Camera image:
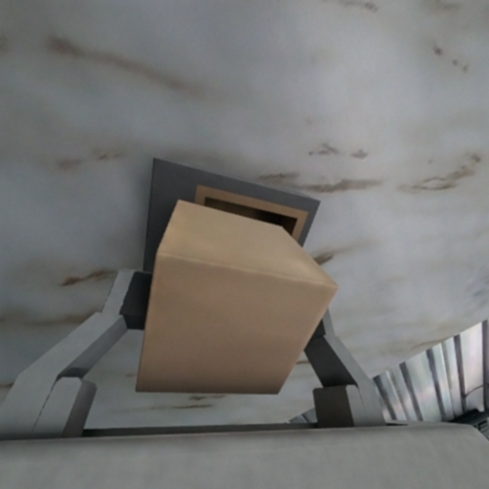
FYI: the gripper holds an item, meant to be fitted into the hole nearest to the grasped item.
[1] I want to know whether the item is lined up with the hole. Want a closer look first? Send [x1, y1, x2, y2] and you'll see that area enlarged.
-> [100, 80, 400, 380]
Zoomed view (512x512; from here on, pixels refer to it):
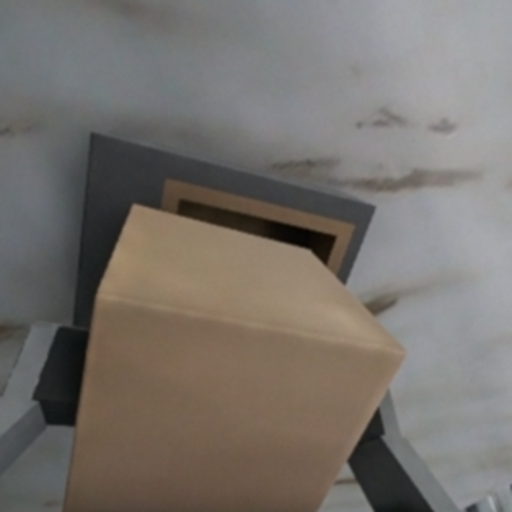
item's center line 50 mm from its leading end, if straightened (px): [213, 407]
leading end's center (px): [205, 306]
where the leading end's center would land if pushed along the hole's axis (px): [203, 288]
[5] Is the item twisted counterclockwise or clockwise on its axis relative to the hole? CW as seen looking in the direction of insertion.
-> clockwise
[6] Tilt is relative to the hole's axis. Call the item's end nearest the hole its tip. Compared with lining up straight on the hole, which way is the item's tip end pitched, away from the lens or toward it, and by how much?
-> Toward the lens, 1.8°
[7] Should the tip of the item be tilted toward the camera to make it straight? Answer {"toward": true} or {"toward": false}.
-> {"toward": false}
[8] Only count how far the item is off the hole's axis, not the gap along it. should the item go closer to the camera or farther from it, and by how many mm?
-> farther from the camera, 5.0 mm
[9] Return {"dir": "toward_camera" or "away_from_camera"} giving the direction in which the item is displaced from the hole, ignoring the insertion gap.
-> {"dir": "toward_camera"}
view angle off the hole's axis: 26.4°
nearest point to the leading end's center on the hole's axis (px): [248, 309]
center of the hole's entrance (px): [242, 291]
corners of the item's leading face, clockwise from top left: [133, 203], [311, 249], [258, 382], [104, 361]
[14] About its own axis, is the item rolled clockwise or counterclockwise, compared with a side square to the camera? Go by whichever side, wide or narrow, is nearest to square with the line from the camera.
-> clockwise
